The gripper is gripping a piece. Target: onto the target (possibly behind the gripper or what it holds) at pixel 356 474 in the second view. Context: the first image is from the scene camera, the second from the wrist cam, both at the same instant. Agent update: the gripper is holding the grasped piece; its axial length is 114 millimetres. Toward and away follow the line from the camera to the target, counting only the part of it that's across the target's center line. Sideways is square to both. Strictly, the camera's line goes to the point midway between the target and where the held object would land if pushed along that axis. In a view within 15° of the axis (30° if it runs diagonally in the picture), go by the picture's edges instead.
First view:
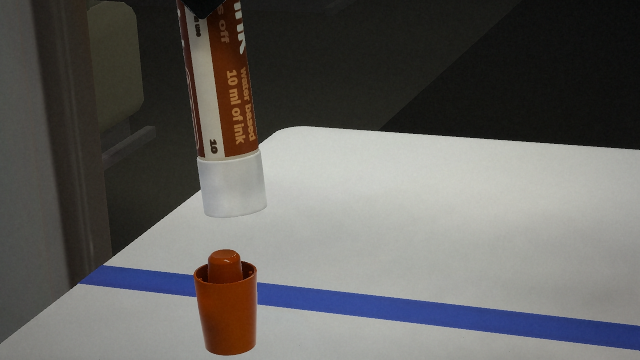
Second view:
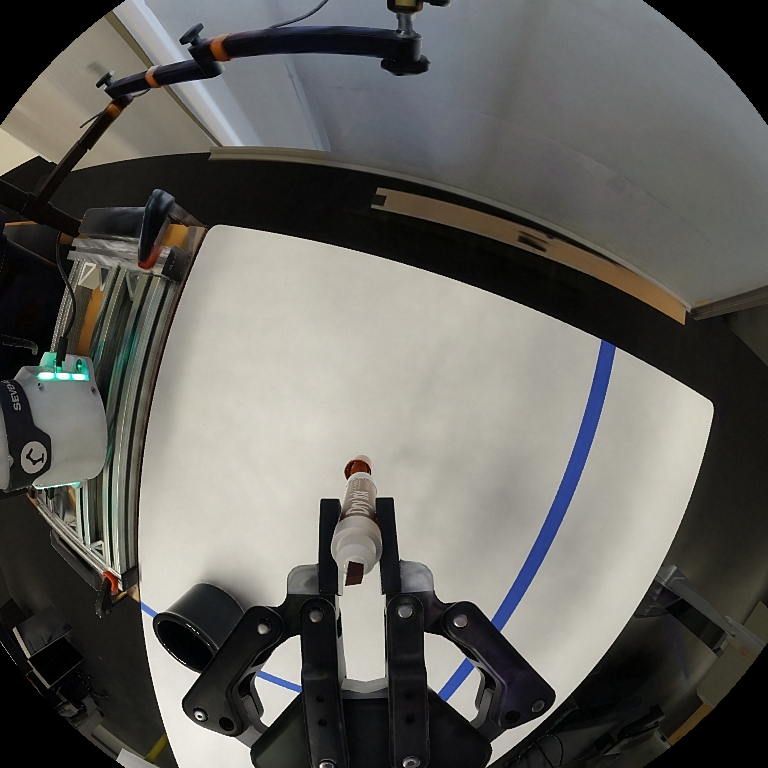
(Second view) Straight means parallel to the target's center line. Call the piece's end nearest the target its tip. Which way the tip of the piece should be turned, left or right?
It should be turned to the right.
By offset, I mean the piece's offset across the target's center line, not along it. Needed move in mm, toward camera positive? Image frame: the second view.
2 mm
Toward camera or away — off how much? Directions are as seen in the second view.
2 mm away from the camera.
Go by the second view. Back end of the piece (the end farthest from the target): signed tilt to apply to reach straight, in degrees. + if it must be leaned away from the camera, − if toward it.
6.2°
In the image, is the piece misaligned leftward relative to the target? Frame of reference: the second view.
No
